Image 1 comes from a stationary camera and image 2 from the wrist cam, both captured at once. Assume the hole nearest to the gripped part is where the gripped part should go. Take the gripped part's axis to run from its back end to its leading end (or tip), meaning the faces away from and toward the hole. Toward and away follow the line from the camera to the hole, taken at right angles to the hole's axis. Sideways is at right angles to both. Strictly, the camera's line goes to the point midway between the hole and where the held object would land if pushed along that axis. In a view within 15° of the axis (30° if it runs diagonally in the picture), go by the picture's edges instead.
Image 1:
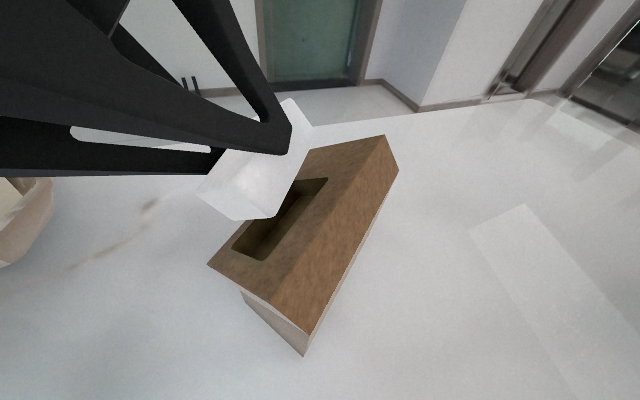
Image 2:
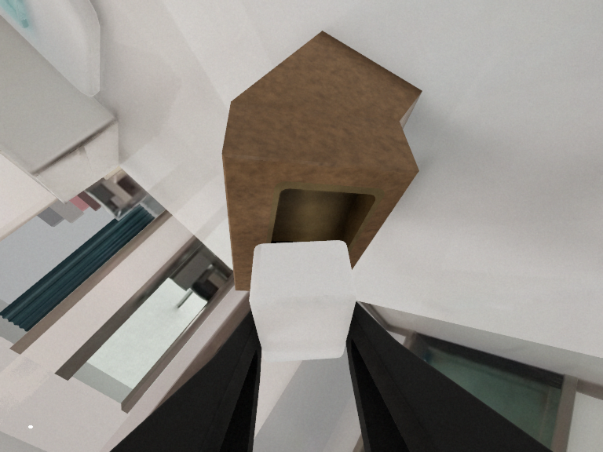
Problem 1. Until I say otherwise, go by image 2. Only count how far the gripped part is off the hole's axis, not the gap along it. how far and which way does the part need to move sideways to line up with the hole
7 mm right
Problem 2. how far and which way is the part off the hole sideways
7 mm left
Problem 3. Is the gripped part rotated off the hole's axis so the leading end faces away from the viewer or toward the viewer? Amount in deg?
9° away
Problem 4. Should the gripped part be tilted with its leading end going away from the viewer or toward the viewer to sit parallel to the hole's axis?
Toward
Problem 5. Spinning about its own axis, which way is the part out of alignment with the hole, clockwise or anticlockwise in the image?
It's out anticlockwise.
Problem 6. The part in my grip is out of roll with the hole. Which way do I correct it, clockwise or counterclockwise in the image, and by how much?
Clockwise, by 10°.
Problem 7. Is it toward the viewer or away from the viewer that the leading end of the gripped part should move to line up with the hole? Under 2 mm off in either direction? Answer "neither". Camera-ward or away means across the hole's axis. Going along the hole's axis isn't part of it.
Toward
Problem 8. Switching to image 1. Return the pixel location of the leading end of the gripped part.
[277, 176]
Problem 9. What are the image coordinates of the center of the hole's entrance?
[280, 212]
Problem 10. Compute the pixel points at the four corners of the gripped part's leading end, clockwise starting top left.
[276, 148], [318, 133], [277, 219], [232, 222]
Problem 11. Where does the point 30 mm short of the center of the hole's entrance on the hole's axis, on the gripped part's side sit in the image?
[244, 169]
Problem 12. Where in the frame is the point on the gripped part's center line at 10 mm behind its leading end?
[263, 162]
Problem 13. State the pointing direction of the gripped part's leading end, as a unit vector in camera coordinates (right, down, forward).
[0.54, 0.59, 0.59]
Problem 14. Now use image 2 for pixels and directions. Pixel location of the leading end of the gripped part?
[300, 281]
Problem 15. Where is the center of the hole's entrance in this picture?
[313, 235]
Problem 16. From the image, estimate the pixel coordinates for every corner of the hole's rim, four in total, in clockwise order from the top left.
[276, 187], [378, 195], [337, 265], [267, 263]
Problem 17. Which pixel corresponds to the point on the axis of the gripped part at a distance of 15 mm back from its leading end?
[301, 315]
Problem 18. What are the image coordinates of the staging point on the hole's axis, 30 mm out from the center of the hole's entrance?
[319, 303]
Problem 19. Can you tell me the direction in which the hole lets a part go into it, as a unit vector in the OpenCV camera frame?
[-0.04, -0.82, 0.57]
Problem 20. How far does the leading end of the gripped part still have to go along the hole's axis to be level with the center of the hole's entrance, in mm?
18 mm
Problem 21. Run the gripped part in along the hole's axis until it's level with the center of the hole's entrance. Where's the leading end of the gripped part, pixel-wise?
[298, 245]
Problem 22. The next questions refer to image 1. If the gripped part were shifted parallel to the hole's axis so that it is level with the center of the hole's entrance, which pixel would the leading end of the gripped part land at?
[295, 200]
